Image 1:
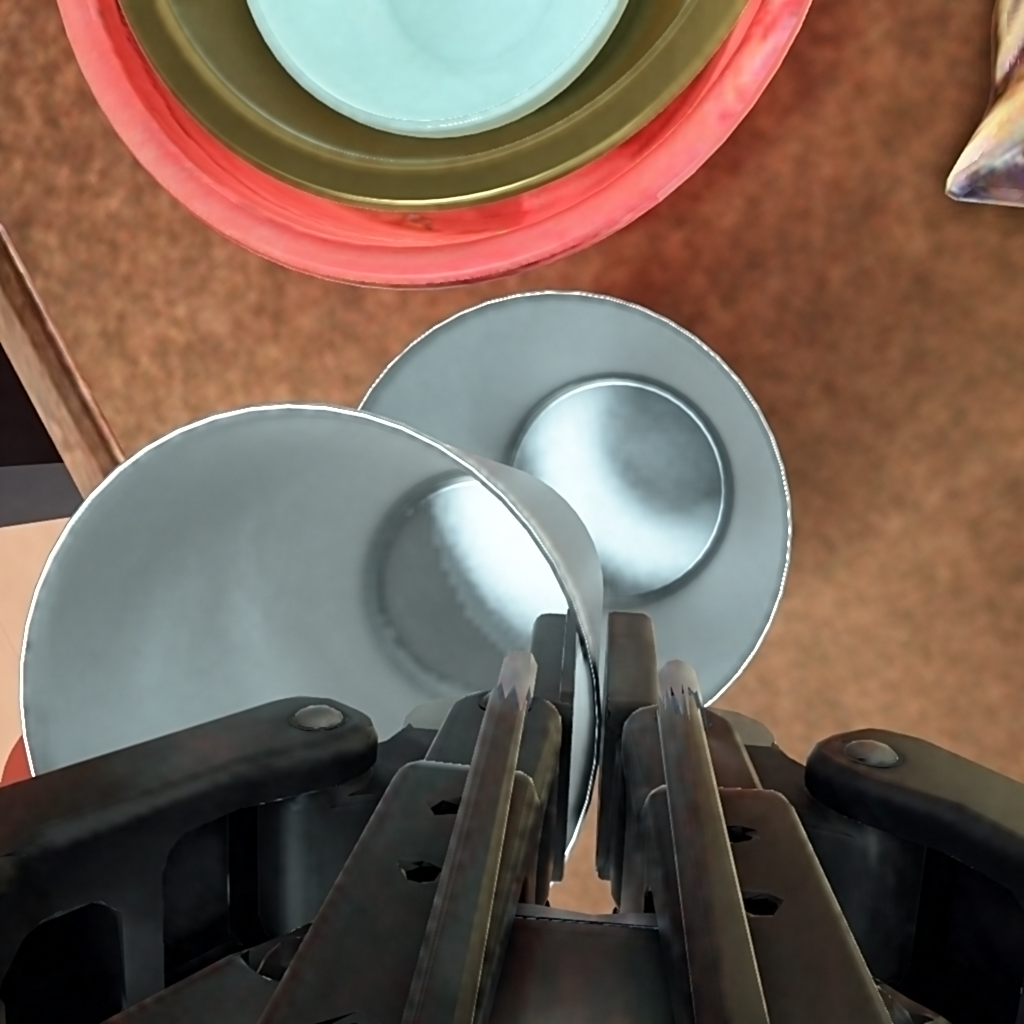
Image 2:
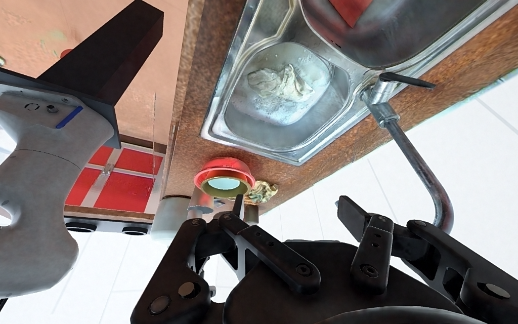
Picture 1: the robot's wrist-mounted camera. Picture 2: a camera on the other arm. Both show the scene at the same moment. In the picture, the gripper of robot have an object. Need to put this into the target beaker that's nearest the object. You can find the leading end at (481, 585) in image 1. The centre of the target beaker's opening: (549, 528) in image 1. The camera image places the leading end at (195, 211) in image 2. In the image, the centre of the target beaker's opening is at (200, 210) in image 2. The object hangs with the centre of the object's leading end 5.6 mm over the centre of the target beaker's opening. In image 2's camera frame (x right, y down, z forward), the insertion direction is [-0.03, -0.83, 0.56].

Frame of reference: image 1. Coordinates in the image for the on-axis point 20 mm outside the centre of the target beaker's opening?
(533, 537)
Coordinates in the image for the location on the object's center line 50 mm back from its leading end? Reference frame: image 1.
(428, 620)
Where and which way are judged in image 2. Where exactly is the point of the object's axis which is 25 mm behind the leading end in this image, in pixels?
(194, 217)
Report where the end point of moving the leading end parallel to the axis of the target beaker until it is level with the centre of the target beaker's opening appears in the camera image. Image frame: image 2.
(195, 210)
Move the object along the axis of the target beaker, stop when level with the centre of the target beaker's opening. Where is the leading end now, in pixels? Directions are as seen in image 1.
(487, 581)
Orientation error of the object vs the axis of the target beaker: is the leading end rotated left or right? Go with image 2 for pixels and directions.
left
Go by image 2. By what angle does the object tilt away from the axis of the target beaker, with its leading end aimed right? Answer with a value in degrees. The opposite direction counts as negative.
-2
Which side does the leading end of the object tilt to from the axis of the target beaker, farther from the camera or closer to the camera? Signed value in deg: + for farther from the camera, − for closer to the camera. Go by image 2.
0
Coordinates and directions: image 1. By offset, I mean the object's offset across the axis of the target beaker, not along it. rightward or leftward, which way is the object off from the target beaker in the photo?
leftward
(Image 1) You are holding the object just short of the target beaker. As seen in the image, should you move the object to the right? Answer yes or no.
Yes
